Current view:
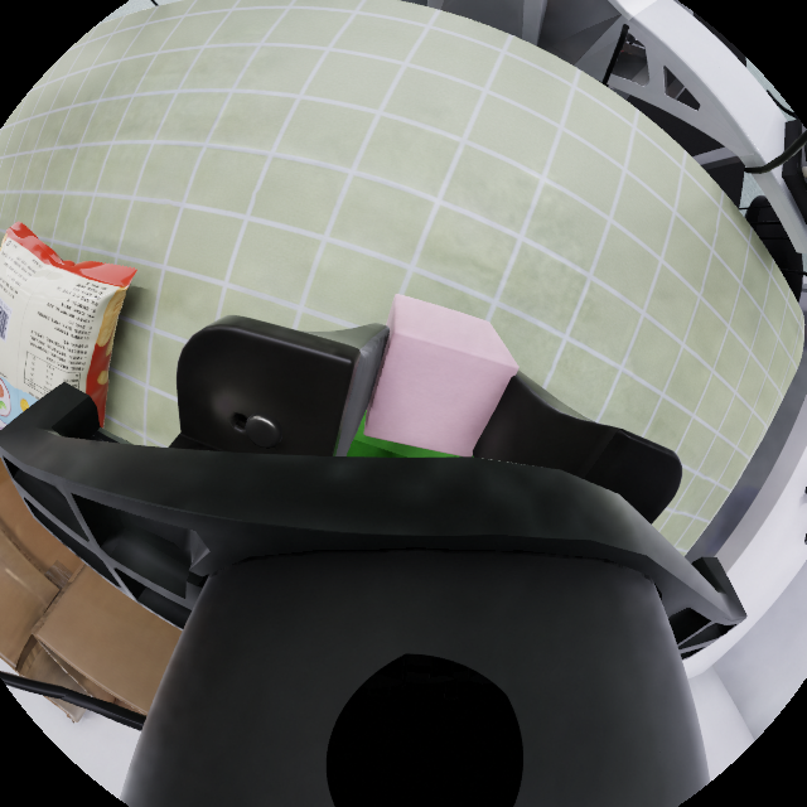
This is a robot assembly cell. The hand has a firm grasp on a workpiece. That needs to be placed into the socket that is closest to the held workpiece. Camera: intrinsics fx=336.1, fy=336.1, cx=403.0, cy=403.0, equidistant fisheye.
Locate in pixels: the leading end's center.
[416, 415]

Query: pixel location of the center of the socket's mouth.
[382, 470]

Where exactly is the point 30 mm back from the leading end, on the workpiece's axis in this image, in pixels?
[446, 337]

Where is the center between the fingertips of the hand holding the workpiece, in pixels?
[431, 372]

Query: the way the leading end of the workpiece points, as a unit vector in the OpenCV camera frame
[-0.28, 0.79, 0.54]

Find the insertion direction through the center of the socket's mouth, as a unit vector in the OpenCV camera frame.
[-0.36, 0.88, 0.30]

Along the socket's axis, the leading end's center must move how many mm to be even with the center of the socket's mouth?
27 mm

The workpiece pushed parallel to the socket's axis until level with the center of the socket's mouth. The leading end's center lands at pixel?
[389, 477]

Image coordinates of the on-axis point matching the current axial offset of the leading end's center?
[407, 408]

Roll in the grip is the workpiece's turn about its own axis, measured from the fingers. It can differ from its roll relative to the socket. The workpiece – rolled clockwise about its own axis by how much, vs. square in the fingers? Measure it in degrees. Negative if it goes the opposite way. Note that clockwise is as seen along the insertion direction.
-6.4

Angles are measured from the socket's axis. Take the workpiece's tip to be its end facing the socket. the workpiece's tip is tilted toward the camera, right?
no

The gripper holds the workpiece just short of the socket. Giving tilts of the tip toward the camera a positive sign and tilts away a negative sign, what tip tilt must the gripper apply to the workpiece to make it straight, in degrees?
+15.0°

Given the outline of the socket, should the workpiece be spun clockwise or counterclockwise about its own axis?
Clockwise

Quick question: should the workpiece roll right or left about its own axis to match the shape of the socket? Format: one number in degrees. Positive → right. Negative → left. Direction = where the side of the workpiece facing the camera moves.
-5.0

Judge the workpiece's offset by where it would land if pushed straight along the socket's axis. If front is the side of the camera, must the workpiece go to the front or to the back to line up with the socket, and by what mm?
To the back, 3 mm.

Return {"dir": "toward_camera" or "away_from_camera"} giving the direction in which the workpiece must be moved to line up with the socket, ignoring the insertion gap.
{"dir": "away_from_camera"}

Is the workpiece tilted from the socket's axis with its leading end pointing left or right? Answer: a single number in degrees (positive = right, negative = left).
1.4
